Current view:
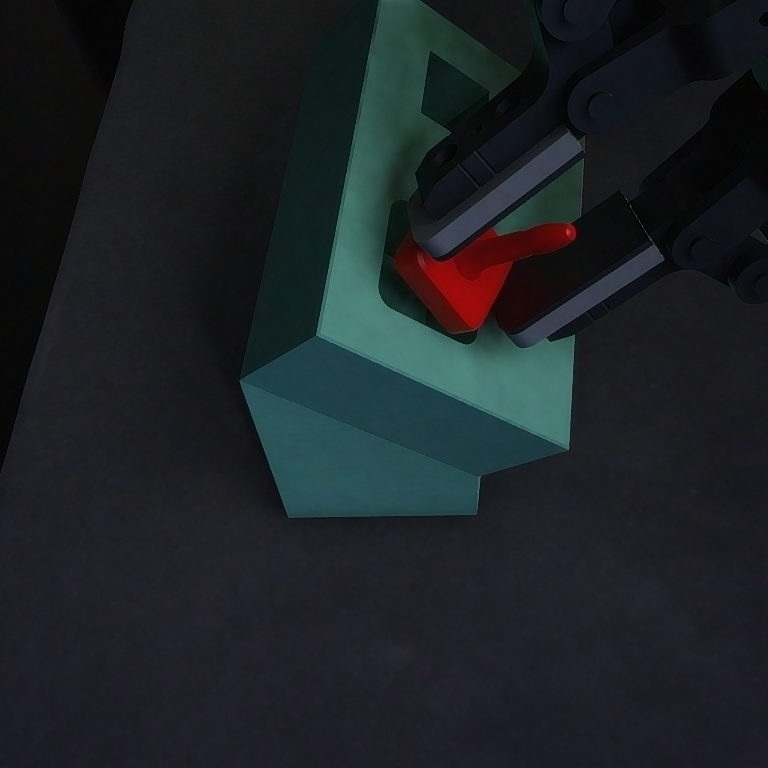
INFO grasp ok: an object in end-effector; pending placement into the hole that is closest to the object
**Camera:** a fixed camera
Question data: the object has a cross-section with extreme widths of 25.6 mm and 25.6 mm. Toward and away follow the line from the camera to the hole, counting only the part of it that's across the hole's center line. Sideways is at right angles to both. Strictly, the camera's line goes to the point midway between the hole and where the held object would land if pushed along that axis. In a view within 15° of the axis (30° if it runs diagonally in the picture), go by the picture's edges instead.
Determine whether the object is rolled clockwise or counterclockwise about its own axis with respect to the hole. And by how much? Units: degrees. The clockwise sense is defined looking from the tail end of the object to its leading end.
clockwise, 19 deg

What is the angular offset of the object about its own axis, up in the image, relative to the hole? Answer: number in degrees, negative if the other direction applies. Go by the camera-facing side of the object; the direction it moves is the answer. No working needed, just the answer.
19
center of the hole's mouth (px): [434, 272]
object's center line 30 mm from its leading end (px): [547, 238]
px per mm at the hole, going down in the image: 4.3

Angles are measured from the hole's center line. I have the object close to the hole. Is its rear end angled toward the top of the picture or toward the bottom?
Bottom
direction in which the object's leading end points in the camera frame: [-0.67, 0.08, 0.74]
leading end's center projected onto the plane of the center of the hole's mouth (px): [431, 270]

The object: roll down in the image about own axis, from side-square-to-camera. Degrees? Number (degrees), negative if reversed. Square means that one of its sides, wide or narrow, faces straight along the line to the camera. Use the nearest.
35
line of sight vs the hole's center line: 47 deg

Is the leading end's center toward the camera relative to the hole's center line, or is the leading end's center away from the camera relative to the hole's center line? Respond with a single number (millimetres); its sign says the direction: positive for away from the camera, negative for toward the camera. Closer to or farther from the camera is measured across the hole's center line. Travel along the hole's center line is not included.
-0.5
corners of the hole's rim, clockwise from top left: [392, 193], [486, 246], [475, 350], [375, 301]

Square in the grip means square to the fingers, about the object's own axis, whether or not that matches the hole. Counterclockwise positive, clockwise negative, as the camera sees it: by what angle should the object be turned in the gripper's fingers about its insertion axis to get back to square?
7°

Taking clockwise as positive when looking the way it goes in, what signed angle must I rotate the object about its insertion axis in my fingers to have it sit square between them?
-7°
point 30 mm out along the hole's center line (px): [524, 220]
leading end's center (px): [443, 264]
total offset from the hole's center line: 0.8 mm
